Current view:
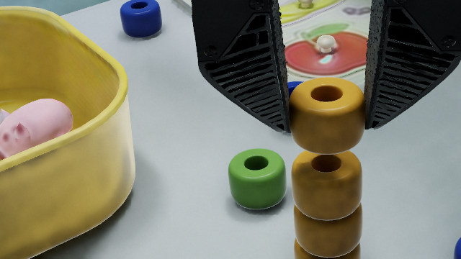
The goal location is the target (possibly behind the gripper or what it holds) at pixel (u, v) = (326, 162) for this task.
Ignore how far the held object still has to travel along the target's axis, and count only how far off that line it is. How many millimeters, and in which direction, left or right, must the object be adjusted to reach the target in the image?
1 mm, left
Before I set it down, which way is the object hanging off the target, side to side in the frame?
Right
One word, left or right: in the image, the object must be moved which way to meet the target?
left
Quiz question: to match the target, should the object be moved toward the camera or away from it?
Away from it
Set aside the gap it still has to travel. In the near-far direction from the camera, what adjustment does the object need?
Move it farther from the camera.
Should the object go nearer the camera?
No
